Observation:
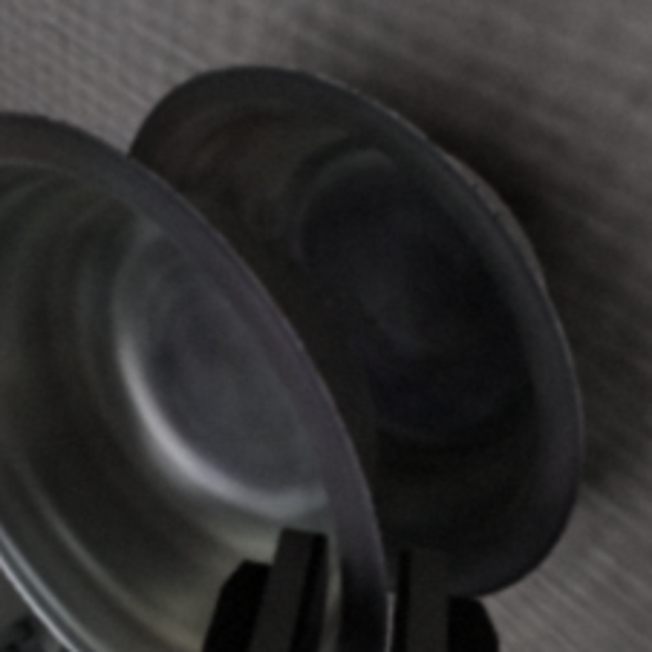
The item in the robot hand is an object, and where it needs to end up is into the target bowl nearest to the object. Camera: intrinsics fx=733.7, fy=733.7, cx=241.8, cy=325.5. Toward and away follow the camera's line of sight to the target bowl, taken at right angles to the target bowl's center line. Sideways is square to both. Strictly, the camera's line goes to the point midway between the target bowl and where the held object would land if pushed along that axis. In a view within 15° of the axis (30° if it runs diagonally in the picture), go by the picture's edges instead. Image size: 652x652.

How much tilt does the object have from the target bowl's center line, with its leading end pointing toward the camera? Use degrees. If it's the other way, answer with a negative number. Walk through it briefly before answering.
Leading end at (230, 371)
30 mm back along its center line: (138, 429)
If it were straight, that would be at (130, 436)
The difference has a component of 8.8 px toward the camera
At about 1.91 px/mm, that's 8.8 / 1.91 = 4.6 mm
Its rear end leans asin(4.6 / 30) = 9° that way, so its leading end points away from the camera
=> -9
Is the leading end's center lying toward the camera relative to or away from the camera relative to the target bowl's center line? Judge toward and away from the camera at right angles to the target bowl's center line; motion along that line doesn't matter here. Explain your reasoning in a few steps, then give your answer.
Leading end at (230, 371), target bowl at (296, 358)
Gap along the axis ≈ 11.2 mm
Pushed straight in, it lands at (263, 350)
Its miss has a component of 22.7 px away from the camera
Scale that way ≈ 2.44 px/mm
Offset = 22.7 / 2.44 = 9.3 mm
=> Away
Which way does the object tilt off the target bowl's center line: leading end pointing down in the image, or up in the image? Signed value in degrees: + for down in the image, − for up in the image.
1
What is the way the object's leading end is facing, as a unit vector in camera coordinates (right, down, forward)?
[0.63, -0.36, 0.69]
